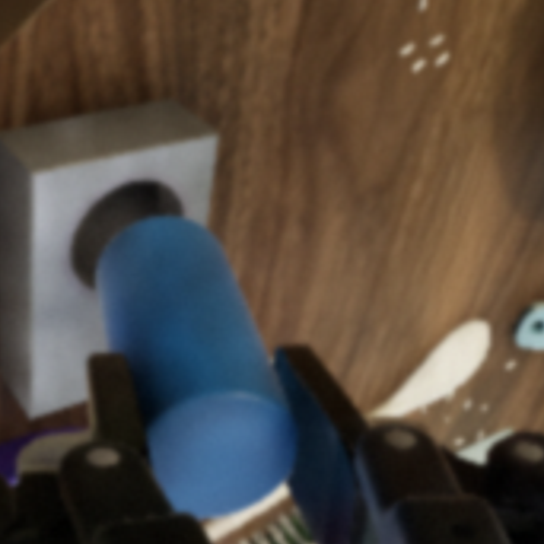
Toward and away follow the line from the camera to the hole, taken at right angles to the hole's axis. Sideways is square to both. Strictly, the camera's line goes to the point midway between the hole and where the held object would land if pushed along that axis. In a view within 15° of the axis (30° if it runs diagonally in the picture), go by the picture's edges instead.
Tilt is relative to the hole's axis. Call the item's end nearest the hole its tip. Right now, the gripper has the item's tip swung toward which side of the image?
Right
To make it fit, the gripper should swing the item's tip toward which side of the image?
Left
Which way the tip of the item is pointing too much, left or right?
It points too much to the right.
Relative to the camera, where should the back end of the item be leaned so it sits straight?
Away from the camera
